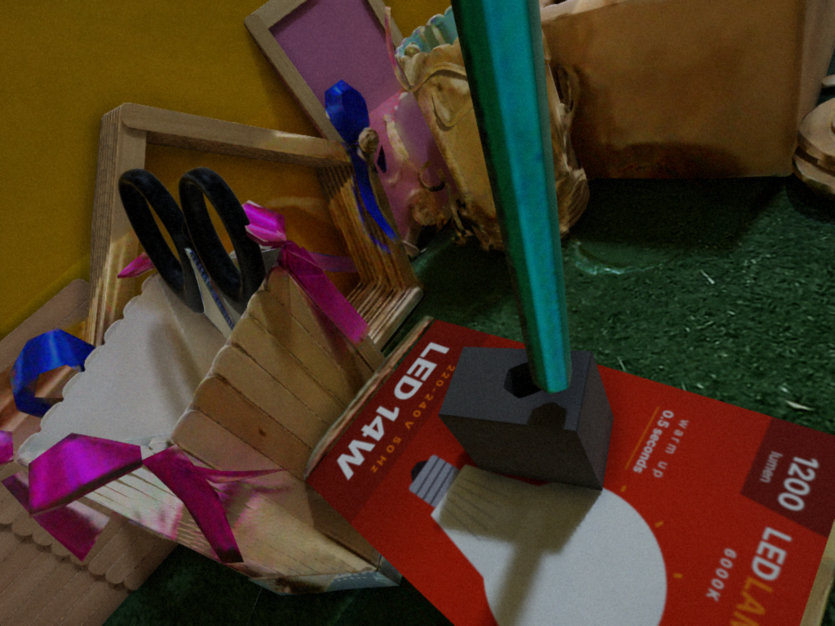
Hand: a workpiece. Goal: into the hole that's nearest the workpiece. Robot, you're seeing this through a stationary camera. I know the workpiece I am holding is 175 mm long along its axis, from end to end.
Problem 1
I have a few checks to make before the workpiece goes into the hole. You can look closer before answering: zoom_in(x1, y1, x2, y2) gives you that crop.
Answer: zoom_in(450, 260, 670, 480)
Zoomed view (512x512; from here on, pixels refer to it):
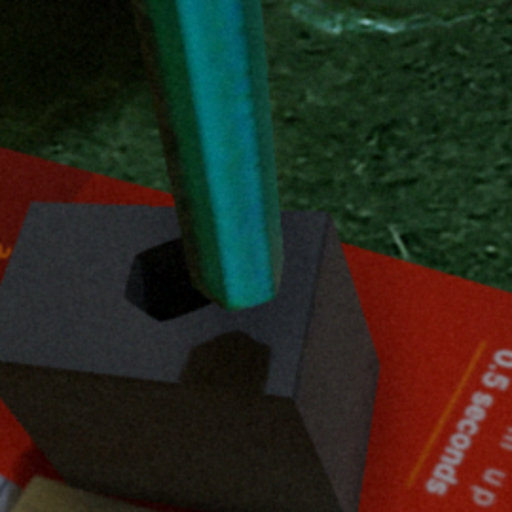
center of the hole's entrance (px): [172, 278]
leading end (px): [238, 274]
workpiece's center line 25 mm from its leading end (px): [209, 83]
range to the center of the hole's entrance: 10.7 cm
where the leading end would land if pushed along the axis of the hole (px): [258, 322]
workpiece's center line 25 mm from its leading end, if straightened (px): [148, 70]

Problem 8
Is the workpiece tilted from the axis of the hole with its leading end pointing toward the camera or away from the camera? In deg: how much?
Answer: away, 7 degrees

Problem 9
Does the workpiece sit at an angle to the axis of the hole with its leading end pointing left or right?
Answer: left

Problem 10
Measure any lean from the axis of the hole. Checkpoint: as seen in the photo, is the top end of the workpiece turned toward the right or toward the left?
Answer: right

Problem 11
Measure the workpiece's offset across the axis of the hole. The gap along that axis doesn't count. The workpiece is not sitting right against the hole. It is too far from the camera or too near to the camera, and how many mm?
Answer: Too near to the camera, by 8.0 mm.
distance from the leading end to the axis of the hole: 9.6 mm
